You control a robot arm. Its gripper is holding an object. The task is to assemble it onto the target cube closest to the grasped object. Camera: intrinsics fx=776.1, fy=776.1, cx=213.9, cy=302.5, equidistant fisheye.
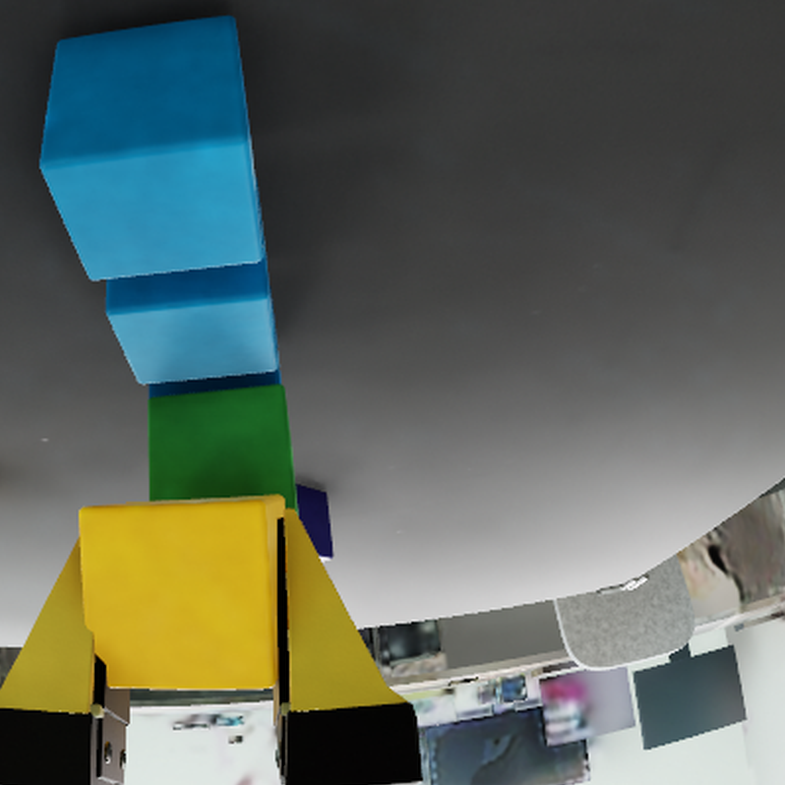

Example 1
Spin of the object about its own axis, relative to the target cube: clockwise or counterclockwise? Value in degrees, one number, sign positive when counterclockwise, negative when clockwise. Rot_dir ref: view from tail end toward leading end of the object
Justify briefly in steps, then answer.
Across its leading end, its midline runs from [106, 504] to [275, 496]
Matched to the target cube, that would run from [104, 504] to [276, 496]
So it's rolled about 5° counterclockwise
Answer: 5

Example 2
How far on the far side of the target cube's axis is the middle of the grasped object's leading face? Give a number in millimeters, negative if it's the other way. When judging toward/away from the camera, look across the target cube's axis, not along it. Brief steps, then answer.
Leading end at [189, 501], target cube at [197, 345]
Gap along the axis ≈ 32.7 mm
Pushed straight on, it lands at [183, 337]
Its miss has a component of 8.1 px to the near side
Scale that way ≈ 2.59 px/mm
Offset = 8.1 / 2.59 = 3.1 mm
Answer: -3.1

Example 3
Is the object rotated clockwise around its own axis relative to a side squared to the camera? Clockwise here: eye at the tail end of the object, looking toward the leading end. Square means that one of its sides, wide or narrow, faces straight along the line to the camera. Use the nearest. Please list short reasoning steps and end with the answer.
Across its leading end, its midline runs from [106, 504] to [275, 496]
Square to the camera, that would run from [102, 504] to [275, 495]
So it's rolled about 13° counterclockwise
Answer: No

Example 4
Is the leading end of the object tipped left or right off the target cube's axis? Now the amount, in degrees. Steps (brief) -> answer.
Leading end at [189, 501]
20 mm back along its center line: [195, 614]
If it were straight, that would be at [193, 614]
The difference has a component of 1.8 px right
At about 5.97 px/mm, that's 1.8 / 5.97 = 0.3 mm
Its tail end leans asin(0.3 / 20) = 1° that way, so its leading end points left
Answer: 1 degree left

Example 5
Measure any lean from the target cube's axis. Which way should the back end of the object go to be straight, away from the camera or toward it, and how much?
Toward the camera, 20 degrees.

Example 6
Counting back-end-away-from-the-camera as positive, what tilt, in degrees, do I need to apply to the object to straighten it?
-20 degrees
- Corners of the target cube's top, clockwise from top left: [103, 312], [270, 295], [278, 373], [137, 386]
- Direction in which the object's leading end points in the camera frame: [-0.06, -0.97, 0.23]
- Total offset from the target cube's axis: 4.1 mm
